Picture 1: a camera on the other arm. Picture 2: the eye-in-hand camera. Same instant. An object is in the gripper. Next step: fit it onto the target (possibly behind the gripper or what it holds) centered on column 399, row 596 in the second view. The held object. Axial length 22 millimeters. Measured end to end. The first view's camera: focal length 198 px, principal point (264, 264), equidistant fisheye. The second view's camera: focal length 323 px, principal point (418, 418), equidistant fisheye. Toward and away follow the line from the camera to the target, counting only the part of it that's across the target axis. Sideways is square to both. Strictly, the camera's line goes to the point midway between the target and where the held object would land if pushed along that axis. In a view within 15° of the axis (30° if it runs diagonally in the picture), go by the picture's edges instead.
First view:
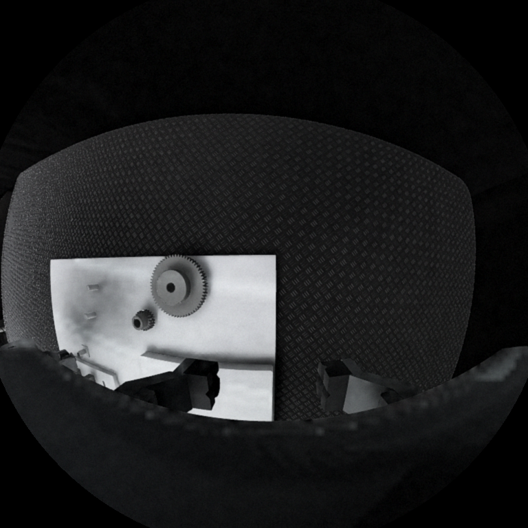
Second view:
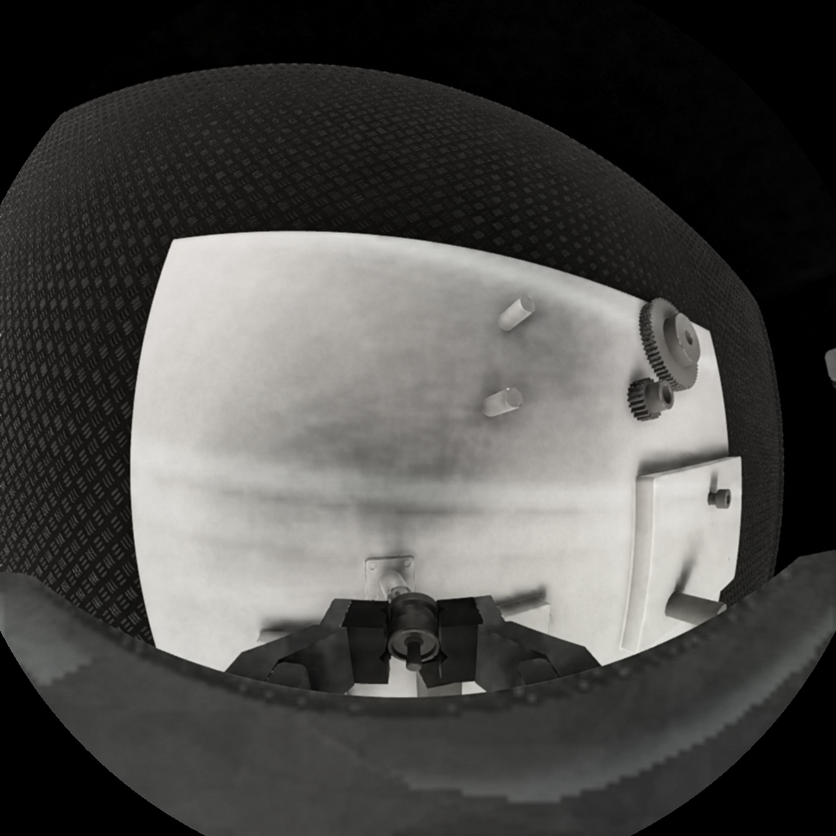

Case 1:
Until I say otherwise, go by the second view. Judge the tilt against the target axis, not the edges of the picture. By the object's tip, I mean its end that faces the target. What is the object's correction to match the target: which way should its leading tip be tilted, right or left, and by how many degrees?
Left, 18 degrees
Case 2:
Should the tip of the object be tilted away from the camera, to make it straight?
Yes
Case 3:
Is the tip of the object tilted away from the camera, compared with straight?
No
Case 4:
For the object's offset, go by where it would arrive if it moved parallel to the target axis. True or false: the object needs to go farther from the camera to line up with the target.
False
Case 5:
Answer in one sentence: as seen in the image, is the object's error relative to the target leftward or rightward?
Its error is rightward.
